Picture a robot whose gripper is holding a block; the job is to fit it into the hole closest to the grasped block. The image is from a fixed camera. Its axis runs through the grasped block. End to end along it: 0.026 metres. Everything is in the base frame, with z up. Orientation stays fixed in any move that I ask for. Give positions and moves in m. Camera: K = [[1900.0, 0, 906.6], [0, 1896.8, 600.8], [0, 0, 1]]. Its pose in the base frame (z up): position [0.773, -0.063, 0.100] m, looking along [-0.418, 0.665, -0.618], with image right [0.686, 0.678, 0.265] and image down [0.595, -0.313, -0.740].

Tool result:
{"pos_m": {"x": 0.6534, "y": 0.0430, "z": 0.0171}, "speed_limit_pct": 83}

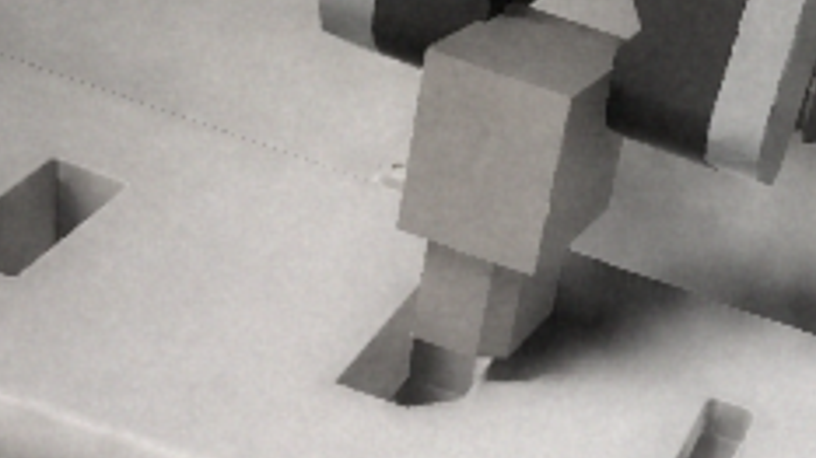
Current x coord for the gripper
0.6534 m
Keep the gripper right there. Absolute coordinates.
{"x": 0.6534, "y": 0.0430, "z": 0.0171}
